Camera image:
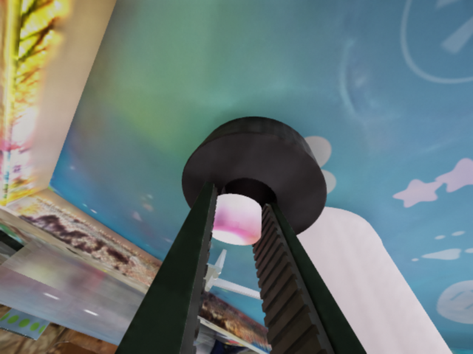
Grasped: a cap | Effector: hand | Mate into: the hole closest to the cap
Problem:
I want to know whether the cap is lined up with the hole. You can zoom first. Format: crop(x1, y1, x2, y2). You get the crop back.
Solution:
crop(200, 120, 330, 250)
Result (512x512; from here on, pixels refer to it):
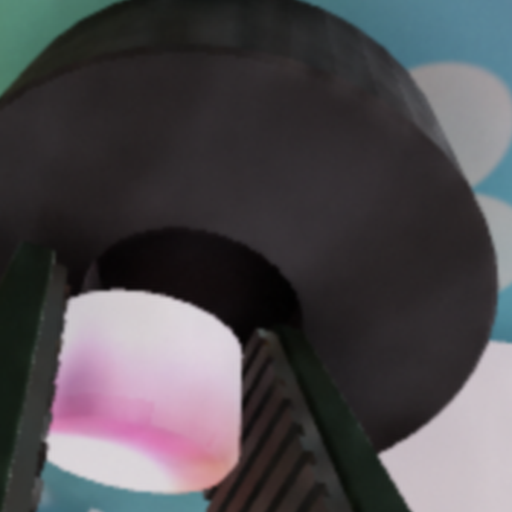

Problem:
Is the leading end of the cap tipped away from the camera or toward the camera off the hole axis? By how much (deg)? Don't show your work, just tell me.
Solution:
Toward, 15 deg

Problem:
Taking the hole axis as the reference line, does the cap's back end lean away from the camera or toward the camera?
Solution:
Away

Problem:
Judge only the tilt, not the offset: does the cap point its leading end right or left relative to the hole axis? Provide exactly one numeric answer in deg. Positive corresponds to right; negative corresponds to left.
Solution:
-4

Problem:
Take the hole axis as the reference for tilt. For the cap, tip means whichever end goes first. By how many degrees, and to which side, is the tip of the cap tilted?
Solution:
4° to the left
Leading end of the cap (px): (144, 346)
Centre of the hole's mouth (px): (189, 319)
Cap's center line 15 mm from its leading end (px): (128, 452)
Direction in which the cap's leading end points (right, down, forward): [0.14, -0.76, 0.64]
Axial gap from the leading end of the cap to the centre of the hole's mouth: 6.5 mm
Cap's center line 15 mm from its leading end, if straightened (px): (123, 435)
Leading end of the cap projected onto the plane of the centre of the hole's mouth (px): (152, 314)
